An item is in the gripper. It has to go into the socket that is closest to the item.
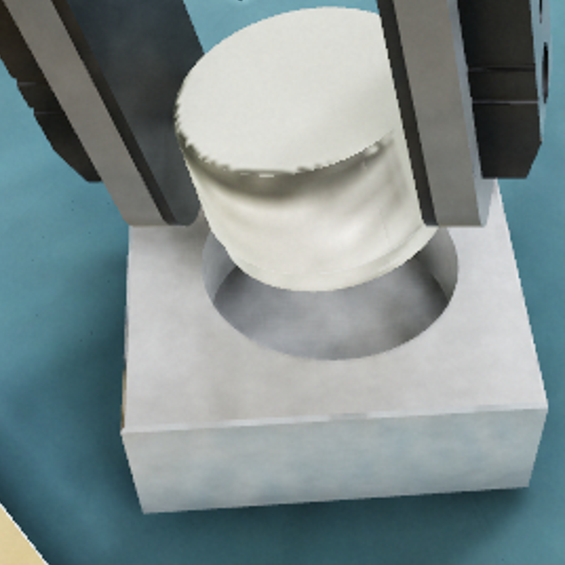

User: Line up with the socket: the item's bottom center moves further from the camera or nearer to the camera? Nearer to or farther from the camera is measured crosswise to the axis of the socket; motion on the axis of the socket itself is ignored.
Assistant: Nearer

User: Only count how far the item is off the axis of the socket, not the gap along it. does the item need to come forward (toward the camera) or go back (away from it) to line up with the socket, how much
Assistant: forward, 4.0 mm

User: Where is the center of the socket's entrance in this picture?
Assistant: (331, 260)

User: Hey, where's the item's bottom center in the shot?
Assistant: (334, 204)

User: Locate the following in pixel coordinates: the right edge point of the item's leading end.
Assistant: (450, 186)

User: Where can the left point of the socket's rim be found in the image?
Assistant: (201, 259)

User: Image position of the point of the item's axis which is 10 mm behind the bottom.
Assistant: (315, 144)

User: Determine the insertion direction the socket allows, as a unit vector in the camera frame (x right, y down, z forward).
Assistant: [-0.07, 0.57, 0.82]

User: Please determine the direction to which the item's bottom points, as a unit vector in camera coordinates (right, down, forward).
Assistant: [0.15, 0.56, 0.82]

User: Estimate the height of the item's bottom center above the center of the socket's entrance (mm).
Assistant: 6.1

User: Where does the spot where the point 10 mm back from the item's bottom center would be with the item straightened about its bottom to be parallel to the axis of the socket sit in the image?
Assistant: (334, 142)

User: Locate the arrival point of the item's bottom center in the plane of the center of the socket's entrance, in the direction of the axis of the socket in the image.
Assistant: (334, 238)

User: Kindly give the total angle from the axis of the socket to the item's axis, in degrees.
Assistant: 13

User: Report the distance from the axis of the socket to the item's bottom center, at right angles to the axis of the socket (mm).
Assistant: 4.0
